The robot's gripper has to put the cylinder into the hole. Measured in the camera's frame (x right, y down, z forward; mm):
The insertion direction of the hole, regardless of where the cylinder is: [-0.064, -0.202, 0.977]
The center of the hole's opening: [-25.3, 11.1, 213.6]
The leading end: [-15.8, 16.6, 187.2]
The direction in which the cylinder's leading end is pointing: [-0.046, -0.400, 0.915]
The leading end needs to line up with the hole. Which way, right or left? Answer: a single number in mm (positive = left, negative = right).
7.7
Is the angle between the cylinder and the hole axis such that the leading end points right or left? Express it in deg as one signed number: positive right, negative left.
1
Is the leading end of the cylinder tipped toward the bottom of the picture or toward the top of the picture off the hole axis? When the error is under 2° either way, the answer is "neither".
Up
